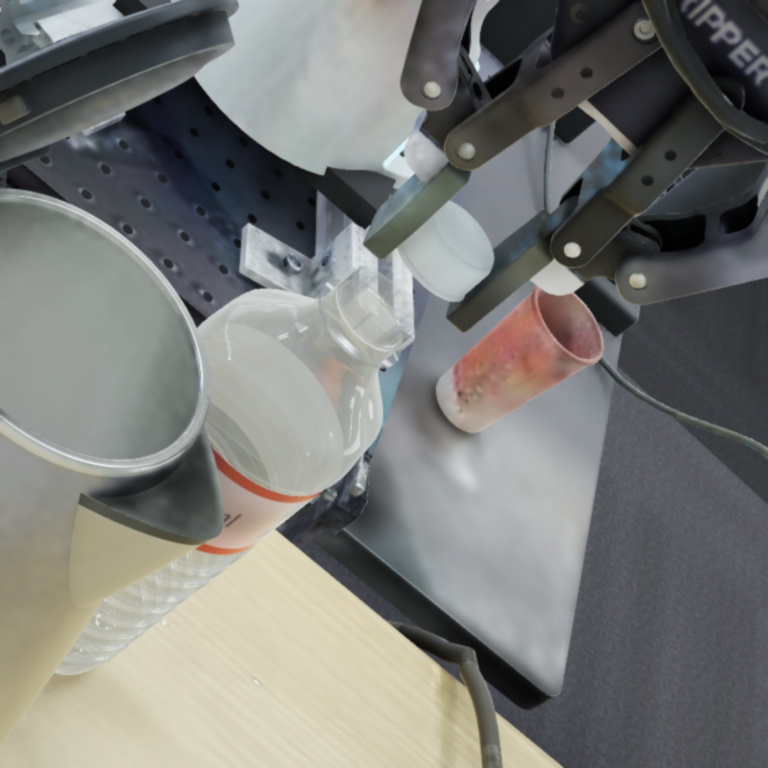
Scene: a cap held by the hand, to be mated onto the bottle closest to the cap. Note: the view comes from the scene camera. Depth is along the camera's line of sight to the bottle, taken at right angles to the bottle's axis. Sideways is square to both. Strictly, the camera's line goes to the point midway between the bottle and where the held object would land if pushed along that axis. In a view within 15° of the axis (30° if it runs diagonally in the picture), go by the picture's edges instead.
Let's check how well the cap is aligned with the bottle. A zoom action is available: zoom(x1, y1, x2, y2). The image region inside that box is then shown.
zoom(340, 180, 520, 360)
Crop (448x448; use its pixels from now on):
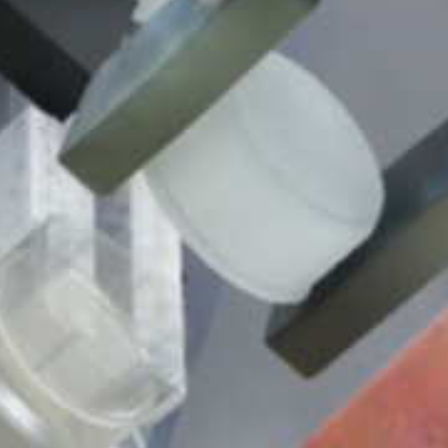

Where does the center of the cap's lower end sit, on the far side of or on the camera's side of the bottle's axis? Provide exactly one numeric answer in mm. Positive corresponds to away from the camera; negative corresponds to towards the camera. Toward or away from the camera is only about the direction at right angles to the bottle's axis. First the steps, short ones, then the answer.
Leading end at (230, 198), bottle at (115, 301)
Gap along the axis ≈ 18.2 mm
Pushed straight on, it lands at (126, 288)
Its miss has a component of 16.6 px away from the camera
Scale that way ≈ 4.48 px/mm
Offset = 16.6 / 4.48 = 3.7 mm
So: +3.7

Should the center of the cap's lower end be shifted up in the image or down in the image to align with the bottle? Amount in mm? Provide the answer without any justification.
down, 0.2 mm
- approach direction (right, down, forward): [-0.64, 0.53, 0.55]
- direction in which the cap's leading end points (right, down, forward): [-0.65, 0.52, 0.55]
